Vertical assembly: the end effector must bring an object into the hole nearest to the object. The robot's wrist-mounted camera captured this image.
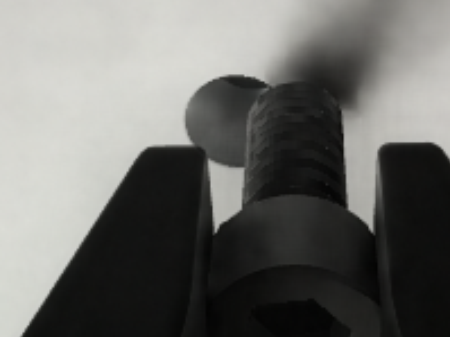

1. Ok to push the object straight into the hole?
Not yet. Swing the object's back end 3 degrees left, pivoting on its leading end. Shift the object 5 mm left and 3 mm to the far side. Then push it straight in.
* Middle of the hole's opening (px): x=238, y=122
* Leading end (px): x=295, y=119
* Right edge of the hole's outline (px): x=290, y=130
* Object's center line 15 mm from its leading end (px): x=294, y=223
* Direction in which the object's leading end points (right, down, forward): [-0.04, -0.46, 0.89]
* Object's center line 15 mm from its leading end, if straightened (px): x=283, y=224
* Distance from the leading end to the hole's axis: 5 mm
